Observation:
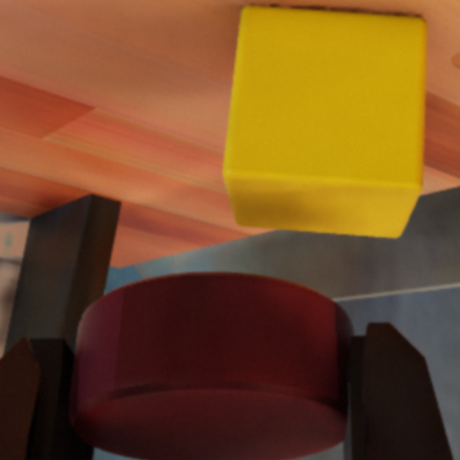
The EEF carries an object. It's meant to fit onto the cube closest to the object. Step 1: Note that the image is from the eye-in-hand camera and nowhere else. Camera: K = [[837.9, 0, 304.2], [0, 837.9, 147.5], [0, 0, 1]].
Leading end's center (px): (218, 325)
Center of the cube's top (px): (319, 211)
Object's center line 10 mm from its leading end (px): (216, 388)
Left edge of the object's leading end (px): (82, 324)
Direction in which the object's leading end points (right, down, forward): [-0.02, -0.83, 0.56]
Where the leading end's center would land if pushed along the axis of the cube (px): (231, 207)
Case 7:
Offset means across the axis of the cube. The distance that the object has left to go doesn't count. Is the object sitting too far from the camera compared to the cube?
Yes
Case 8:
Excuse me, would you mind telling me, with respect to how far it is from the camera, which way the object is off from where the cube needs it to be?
Too far from the camera
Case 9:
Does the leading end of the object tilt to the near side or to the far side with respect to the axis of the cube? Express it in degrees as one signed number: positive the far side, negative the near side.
14
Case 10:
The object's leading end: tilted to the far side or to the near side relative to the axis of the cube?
Far side
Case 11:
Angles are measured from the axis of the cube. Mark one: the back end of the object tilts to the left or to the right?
right
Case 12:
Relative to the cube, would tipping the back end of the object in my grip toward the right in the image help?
No
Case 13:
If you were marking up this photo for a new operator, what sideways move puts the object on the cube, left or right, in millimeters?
Right, 14.4 mm
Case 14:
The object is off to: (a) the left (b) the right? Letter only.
a
